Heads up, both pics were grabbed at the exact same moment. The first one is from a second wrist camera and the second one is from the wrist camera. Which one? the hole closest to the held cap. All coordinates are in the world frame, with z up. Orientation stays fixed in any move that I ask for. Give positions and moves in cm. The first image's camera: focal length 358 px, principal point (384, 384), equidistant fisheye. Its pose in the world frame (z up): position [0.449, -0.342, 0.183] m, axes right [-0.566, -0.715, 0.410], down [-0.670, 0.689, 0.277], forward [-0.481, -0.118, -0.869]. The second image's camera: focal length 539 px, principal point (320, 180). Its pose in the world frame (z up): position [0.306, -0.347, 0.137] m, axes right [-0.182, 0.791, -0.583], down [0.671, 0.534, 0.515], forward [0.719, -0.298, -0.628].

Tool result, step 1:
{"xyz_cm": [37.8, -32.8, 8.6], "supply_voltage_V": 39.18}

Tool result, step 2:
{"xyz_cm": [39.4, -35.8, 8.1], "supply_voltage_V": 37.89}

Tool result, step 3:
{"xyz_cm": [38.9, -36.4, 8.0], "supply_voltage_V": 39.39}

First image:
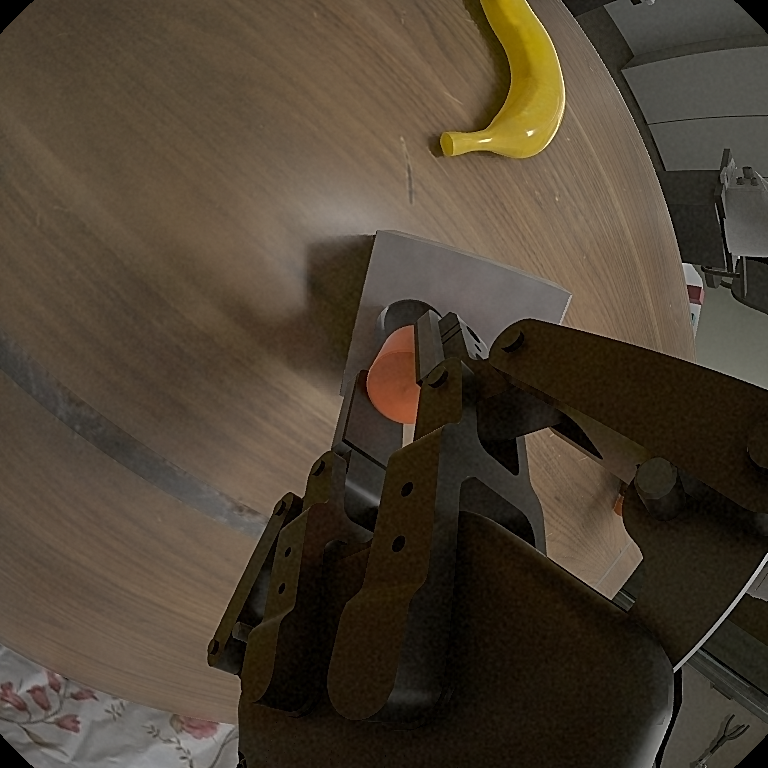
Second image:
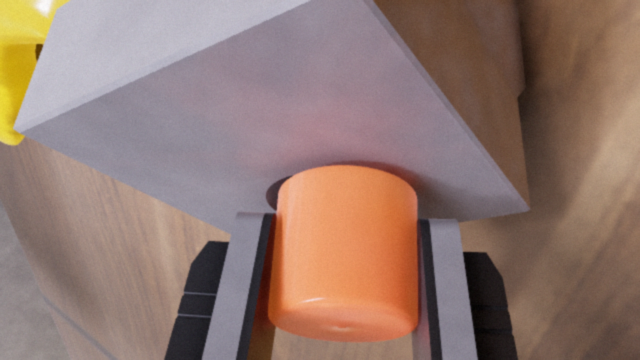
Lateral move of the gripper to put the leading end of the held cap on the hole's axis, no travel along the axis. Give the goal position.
[39.7, -36.7, 7.9]
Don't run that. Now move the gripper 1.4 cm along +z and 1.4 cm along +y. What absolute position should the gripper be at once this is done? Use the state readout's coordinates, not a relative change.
[38.9, -35.0, 9.4]
